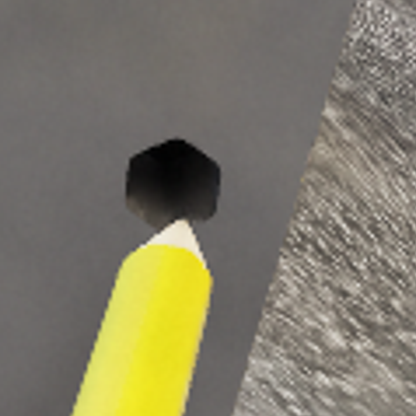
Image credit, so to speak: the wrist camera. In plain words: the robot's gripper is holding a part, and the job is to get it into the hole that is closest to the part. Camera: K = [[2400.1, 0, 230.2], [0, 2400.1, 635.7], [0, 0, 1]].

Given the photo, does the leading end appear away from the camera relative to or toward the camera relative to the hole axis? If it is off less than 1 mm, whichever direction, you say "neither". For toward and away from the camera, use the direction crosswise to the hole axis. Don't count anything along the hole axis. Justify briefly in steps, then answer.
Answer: Leading end at [184, 219], hole at [172, 186]
Gap along the axis ≈ 10.8 mm
Pushed straight in, it lands at [180, 168]
Its miss has a component of 18.2 px toward the camera
Scale that way ≈ 11.32 px/mm
Offset = 18.2 / 11.32 = 1.6 mm
Answer: toward
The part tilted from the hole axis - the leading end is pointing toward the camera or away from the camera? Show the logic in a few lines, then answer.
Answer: If it were straight, the part would be seen about 23° from end-on
It's seen about 22° from end-on
Its rear end leans 23 - 22 = 1° toward the camera, so its leading end points away from the camera
Answer: away
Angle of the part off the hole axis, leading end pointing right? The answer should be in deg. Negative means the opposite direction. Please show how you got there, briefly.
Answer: Leading end at [184, 219]
30 mm back along its center line: [139, 376]
If it were straight, that would be at [195, 389]
The difference has a component of 54.3 px left
At about 14.51 px/mm, that's 54.3 / 14.51 = 3.7 mm
Its rear end leans asin(3.7 / 30) = 7° that way, so its leading end points right
Answer: 7
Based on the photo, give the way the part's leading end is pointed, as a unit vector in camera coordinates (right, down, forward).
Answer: [0.08, -0.51, 0.86]
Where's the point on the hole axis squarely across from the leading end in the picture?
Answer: [175, 238]
